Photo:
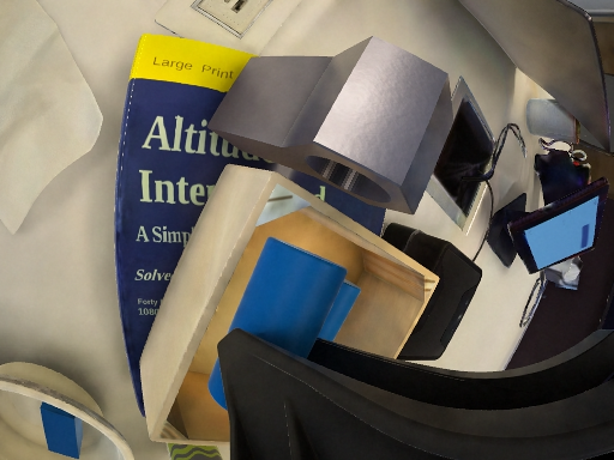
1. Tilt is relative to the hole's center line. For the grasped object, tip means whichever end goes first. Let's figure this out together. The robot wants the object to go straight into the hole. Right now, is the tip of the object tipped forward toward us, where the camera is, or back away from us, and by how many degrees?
Back away from us, 2 degrees.
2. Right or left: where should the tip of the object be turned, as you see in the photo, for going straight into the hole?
right
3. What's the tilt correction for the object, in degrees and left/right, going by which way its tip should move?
4° right
